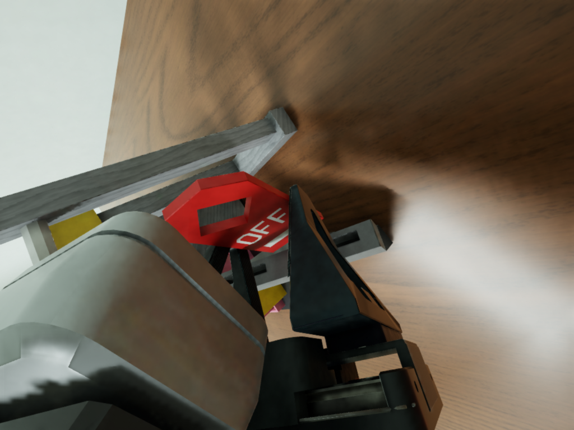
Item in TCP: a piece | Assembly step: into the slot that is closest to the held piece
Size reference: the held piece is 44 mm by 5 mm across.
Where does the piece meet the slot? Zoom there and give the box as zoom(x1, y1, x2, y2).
zoom(100, 90, 400, 390)
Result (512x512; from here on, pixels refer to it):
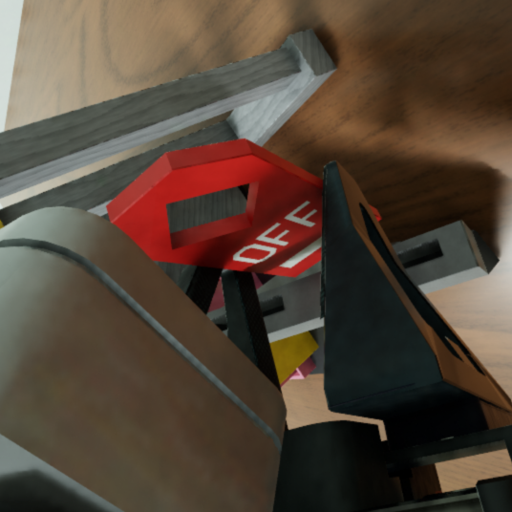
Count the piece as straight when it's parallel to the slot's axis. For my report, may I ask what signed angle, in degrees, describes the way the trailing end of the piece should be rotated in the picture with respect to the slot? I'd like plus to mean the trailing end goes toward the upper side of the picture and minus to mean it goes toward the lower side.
+3°
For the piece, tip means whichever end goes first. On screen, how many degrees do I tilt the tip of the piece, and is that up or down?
3°, down
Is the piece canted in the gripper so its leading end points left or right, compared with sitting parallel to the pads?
Right
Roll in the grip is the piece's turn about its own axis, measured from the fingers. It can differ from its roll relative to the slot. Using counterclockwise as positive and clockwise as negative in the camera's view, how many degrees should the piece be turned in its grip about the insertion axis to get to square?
-11°
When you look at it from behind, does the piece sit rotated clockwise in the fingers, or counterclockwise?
counterclockwise
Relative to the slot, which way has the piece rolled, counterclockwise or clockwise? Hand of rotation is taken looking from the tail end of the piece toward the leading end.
Counterclockwise
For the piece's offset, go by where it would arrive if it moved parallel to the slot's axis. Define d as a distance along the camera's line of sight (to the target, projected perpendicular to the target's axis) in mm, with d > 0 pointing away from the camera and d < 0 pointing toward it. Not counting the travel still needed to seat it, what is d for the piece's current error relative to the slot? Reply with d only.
21.3
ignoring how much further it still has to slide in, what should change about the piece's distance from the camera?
make it closer
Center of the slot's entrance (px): [382, 267]
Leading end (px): [334, 244]
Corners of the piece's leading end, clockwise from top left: [290, 267], [376, 208], [382, 218], [295, 277]
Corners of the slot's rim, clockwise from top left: [327, 277], [437, 238], [443, 255], [331, 293]
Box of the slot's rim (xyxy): [327, 238, 443, 293]
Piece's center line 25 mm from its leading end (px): [302, 235]
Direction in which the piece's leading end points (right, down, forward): [0.47, 0.19, 0.86]
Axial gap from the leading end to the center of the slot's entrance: 2.7 mm
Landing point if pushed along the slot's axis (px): [337, 245]
